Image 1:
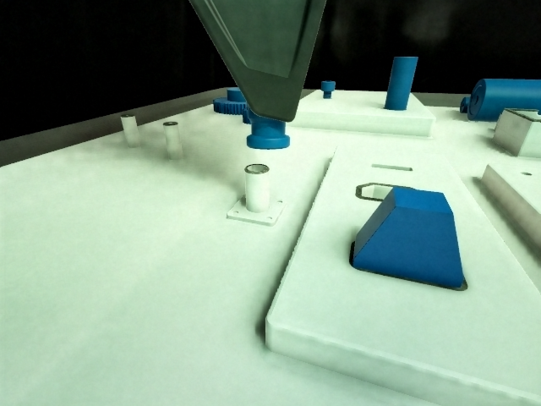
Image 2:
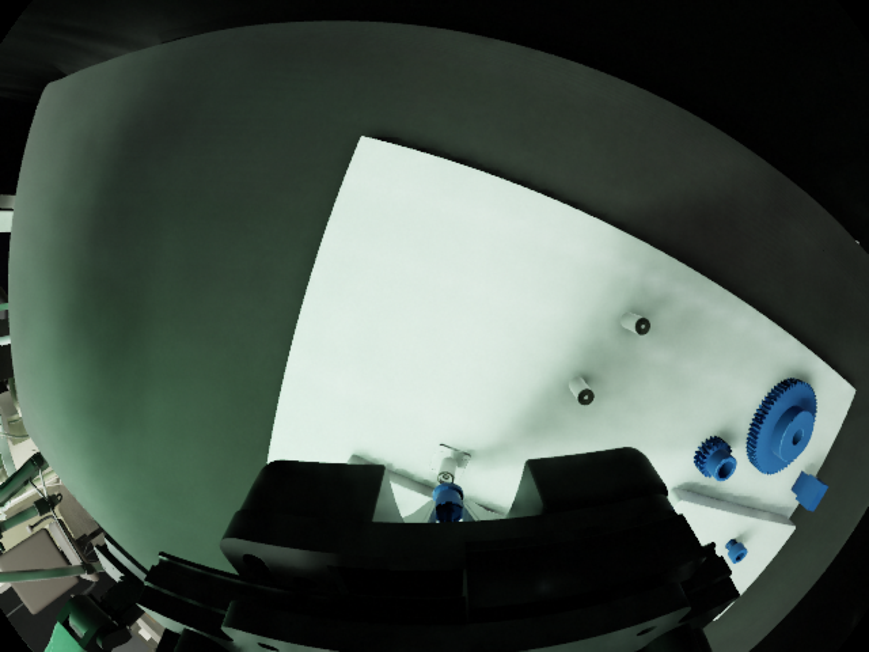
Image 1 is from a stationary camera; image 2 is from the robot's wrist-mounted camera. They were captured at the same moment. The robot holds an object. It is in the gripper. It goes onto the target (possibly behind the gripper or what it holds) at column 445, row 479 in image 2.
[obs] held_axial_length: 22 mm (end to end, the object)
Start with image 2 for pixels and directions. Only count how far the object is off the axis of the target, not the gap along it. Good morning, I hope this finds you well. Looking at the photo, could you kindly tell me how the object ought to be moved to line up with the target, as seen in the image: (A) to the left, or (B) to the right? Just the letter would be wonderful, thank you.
A
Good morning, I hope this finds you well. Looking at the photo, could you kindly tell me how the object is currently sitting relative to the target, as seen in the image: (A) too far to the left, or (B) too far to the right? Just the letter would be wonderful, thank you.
B
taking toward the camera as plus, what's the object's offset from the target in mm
-3.5 mm
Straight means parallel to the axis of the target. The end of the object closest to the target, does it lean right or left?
It leans left.
